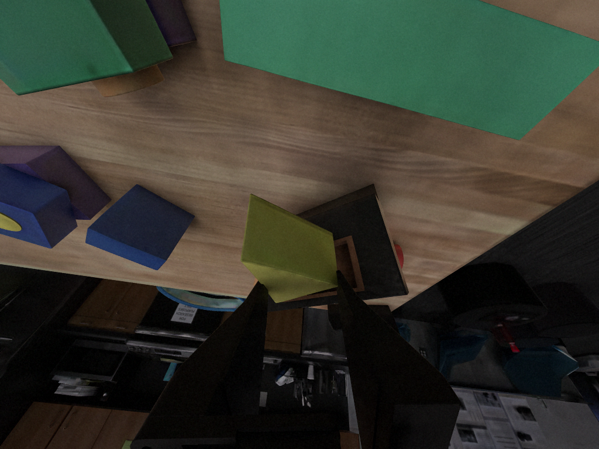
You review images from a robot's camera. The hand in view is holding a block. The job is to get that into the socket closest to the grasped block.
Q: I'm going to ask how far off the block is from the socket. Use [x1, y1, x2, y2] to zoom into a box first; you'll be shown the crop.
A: [180, 100, 430, 350]
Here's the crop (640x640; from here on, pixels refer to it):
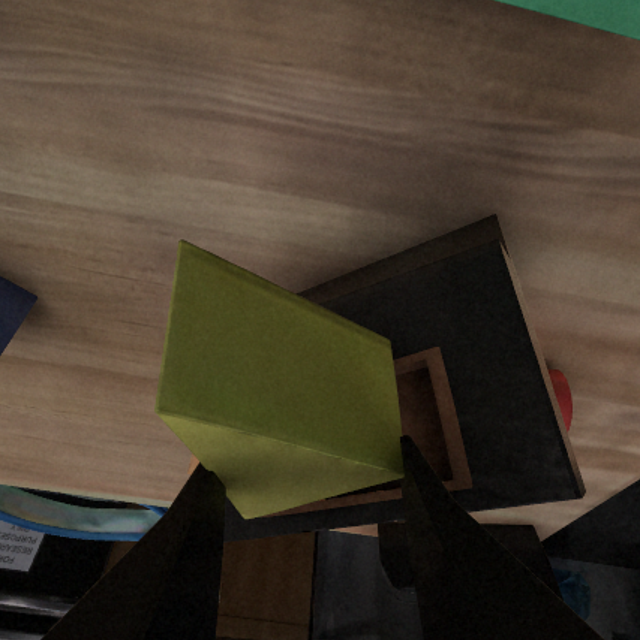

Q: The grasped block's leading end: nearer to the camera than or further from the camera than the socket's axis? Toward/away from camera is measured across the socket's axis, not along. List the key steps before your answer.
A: Leading end at (314, 437), socket at (344, 437)
Gap along the axis ≈ 27.7 mm
Pushed straight in, it lands at (352, 438)
Its miss has a component of 7.9 px nearer to the camera
Scale that way ≈ 2.4 px/mm
Offset = 7.9 / 2.4 = 3.3 mm
So: nearer

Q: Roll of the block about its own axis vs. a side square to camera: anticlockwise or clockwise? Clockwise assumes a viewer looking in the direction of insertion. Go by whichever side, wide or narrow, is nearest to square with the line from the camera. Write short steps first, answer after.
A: Across its leading end, its midline runs from (312, 381) to (317, 501)
Square to the camera, that would run from (329, 378) to (299, 500)
So it's rolled about 24° anticlockwise
So: anticlockwise

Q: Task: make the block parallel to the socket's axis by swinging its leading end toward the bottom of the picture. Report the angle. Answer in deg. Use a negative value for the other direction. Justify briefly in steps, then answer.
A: Leading end at (314, 437)
50 mm back along its center line: (176, 402)
If it were straight, that would be at (211, 435)
The difference has a component of 34.4 px toward the top of the picture
At about 3.99 px/mm, that's 34.4 / 3.99 = 8.6 mm
Its rear end leans asin(8.6 / 50) = 10° that way, so its leading end points toward the bottom of the picture
So: -10

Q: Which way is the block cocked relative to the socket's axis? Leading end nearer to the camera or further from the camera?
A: nearer

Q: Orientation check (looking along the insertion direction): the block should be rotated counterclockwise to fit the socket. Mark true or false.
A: False

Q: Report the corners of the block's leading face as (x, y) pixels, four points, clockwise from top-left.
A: (250, 412), (393, 341), (412, 476), (247, 520)

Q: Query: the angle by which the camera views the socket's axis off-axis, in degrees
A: 27

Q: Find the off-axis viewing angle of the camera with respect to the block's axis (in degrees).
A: 50

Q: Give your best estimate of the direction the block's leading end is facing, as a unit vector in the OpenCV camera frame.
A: [0.75, 0.33, 0.57]
